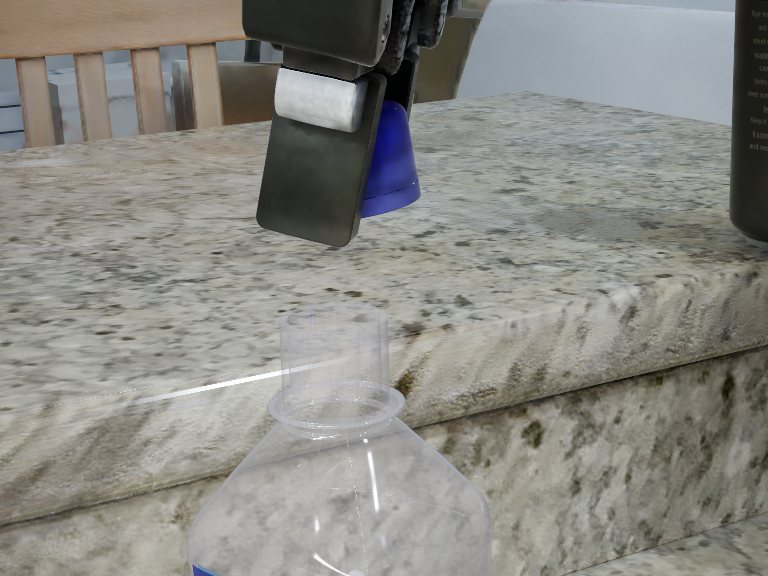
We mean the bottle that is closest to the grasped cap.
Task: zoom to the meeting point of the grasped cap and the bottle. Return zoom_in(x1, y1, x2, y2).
zoom_in(240, 150, 490, 400)
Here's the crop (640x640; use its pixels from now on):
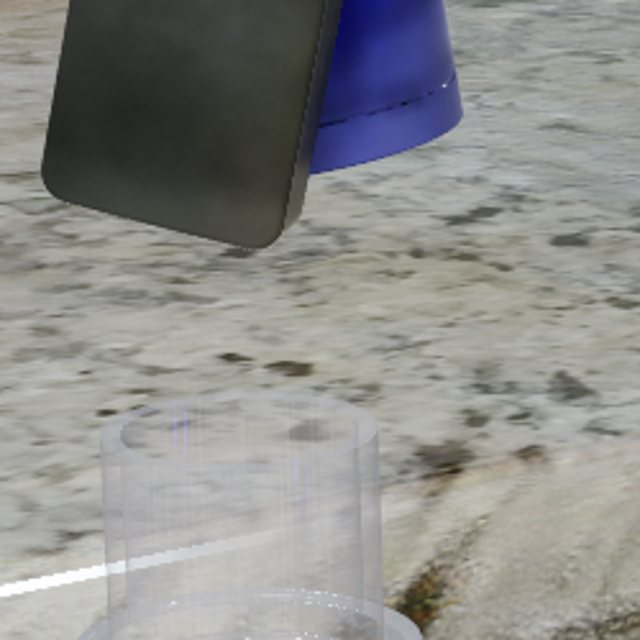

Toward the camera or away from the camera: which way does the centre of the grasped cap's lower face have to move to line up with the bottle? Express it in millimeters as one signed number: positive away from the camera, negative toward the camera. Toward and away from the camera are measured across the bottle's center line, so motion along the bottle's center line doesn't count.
0

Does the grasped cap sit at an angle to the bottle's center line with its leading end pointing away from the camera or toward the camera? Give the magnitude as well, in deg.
1° toward

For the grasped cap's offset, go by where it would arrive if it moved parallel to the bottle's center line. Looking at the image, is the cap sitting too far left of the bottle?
No

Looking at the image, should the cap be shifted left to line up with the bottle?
Yes

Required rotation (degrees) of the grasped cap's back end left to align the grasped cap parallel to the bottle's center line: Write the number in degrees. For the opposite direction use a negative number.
-8

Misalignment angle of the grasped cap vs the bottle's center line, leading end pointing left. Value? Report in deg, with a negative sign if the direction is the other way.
-8
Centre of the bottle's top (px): (239, 430)
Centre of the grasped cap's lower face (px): (290, 145)
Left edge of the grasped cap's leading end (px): (116, 174)
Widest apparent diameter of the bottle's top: 277 px
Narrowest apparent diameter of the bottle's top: 78 px
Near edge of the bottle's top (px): (239, 471)
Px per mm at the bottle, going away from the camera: 3.1
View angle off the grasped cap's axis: 79°
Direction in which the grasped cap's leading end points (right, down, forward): [0.16, 0.96, 0.24]
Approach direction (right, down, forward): [0.03, 0.96, 0.26]
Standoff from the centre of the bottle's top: 26 mm
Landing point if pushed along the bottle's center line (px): (299, 428)
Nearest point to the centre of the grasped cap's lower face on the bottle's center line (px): (228, 146)
